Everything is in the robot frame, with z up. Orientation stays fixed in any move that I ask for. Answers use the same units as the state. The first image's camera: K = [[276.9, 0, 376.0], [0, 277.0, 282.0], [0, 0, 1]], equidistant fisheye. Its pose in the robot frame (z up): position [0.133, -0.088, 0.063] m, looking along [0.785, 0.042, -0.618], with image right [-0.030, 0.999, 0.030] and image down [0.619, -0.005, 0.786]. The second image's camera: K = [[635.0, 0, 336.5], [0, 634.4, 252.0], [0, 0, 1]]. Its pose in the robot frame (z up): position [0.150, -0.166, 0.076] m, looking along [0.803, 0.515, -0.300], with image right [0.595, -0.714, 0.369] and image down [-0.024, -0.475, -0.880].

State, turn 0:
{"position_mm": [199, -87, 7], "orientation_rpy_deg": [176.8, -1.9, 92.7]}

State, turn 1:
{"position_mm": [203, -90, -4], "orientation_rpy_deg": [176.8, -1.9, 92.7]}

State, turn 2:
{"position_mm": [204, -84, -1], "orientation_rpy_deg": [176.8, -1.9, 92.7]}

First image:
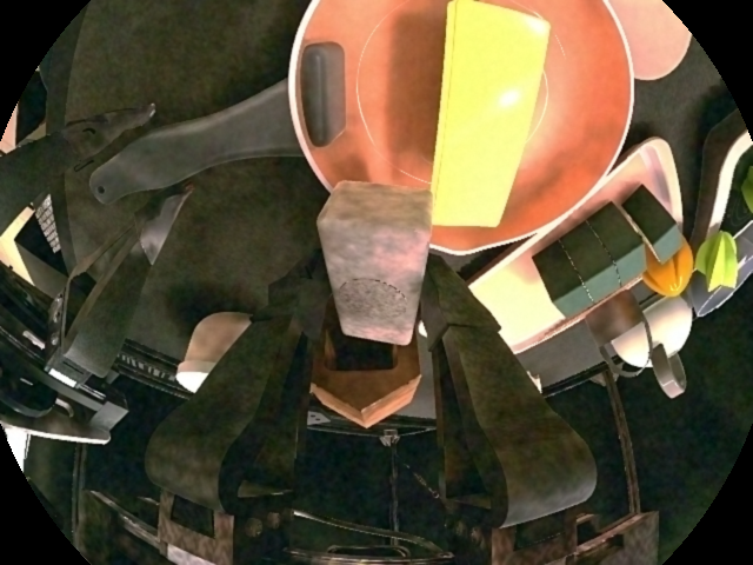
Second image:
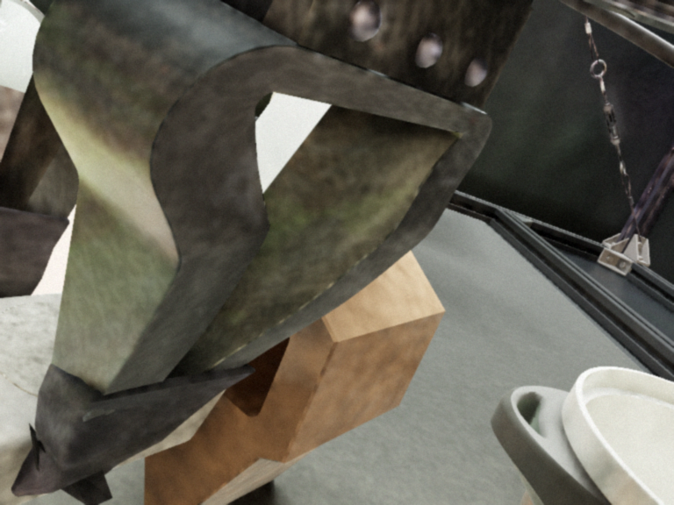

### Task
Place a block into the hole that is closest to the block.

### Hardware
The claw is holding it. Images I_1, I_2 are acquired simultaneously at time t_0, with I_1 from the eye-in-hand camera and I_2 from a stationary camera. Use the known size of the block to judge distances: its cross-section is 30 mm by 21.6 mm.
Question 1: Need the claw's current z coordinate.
-1 mm
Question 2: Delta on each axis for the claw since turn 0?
[5, 3, -8]
